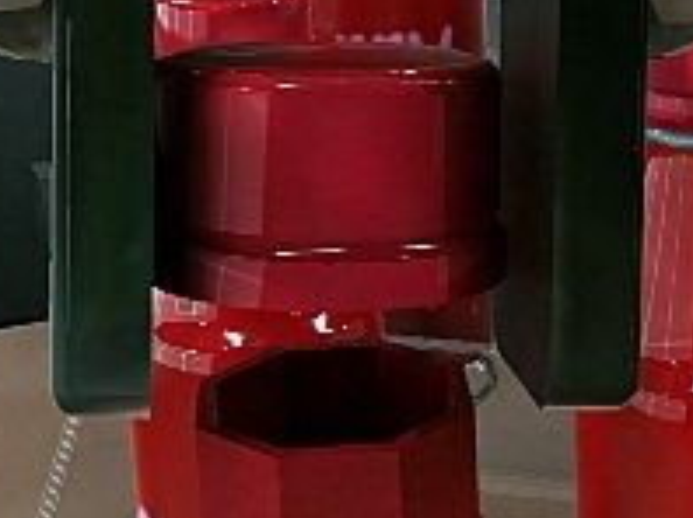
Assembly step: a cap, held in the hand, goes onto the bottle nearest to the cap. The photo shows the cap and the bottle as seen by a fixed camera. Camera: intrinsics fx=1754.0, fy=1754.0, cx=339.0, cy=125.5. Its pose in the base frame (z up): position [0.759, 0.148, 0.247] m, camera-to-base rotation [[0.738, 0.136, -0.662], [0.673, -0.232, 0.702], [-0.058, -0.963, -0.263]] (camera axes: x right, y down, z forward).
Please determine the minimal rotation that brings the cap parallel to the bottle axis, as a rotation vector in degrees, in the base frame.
[9, 3, 0]
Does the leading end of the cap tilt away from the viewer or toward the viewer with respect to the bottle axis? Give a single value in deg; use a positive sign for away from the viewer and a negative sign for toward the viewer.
-8.1
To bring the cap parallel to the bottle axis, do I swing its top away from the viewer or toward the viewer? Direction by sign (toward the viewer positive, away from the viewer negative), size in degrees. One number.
8.1
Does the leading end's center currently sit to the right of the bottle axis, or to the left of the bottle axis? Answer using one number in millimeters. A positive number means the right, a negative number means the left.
-0.1
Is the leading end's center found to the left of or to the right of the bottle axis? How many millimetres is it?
0.1 mm left
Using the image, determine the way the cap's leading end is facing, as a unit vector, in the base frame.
[0.05, -0.15, -0.99]
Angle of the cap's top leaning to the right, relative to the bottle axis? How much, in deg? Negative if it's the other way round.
3.9
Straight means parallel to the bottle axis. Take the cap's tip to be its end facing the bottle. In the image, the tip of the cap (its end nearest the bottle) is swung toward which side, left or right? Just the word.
left
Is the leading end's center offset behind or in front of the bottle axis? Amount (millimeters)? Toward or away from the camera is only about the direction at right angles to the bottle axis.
0.5 mm in front
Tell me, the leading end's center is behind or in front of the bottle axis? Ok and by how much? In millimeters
0.5 mm in front
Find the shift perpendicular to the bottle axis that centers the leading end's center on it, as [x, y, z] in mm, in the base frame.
[-0.3, 0.4, 0.0]
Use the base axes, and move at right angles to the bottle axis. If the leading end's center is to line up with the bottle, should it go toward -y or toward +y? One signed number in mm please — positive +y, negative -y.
0.4
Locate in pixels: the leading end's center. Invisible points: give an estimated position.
(323, 270)
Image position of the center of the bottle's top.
(333, 394)
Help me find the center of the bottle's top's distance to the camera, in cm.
14.6 cm
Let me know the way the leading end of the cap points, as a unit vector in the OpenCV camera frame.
[-0.01, 0.99, 0.12]
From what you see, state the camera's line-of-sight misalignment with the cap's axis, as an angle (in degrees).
78.2
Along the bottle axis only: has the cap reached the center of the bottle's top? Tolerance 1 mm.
no
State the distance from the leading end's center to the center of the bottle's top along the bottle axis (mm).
11.0
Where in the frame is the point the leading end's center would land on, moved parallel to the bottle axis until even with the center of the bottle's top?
(331, 396)
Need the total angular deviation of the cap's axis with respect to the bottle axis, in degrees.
9.0
